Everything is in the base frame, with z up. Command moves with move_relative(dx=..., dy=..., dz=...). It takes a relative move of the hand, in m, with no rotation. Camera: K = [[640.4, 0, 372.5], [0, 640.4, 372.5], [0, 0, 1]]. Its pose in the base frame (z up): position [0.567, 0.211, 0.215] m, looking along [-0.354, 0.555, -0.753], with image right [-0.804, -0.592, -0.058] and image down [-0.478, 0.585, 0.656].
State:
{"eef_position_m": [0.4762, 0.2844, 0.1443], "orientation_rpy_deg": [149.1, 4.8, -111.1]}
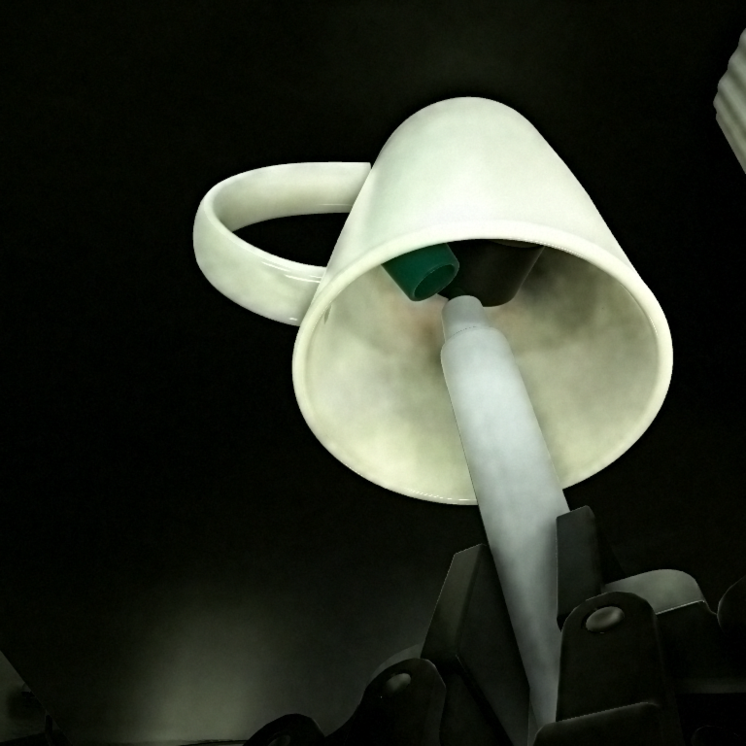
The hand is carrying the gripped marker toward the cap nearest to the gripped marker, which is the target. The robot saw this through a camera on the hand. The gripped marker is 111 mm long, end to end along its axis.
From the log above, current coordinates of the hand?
[0.4762, 0.2844, 0.1443]
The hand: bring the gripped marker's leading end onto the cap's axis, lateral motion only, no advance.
move_relative(dx=0.0047, dy=0.0003, dz=0.0043)
